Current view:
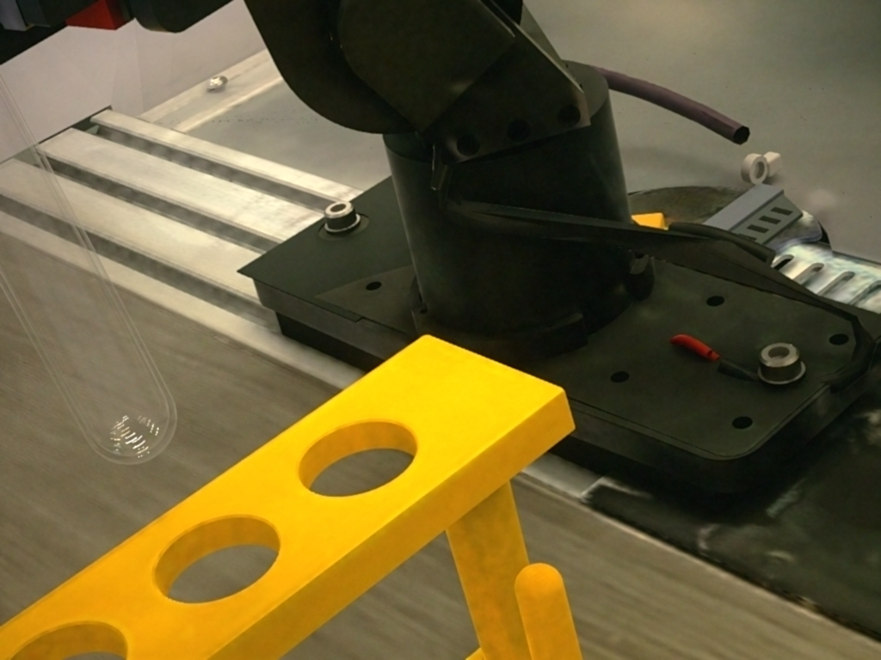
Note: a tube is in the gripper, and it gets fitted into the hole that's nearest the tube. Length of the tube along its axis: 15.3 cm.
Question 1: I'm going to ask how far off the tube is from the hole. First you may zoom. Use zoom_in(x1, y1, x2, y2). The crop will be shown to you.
zoom_in(0, 120, 540, 660)
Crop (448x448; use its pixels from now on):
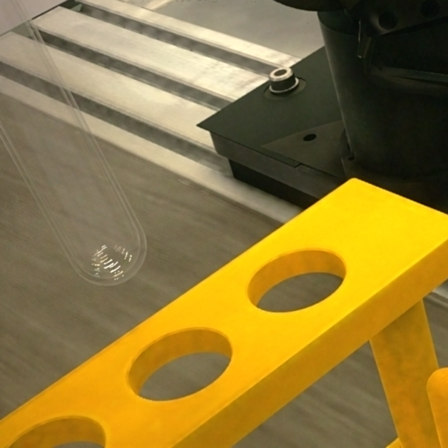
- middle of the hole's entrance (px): [179, 362]
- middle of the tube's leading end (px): [124, 278]
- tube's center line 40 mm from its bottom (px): [27, 99]
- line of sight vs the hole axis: 54 degrees
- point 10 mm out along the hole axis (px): [165, 324]
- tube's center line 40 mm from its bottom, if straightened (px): [54, 100]
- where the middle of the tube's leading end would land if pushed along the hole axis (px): [161, 373]
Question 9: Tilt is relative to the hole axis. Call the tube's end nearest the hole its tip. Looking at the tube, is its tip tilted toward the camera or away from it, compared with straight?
toward
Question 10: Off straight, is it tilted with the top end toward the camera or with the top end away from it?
Top away
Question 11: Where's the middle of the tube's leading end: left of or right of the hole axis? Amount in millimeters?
left, 4.1 mm
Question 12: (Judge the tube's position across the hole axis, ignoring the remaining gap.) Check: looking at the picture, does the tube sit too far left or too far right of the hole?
Too far left
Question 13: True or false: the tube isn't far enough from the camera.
True
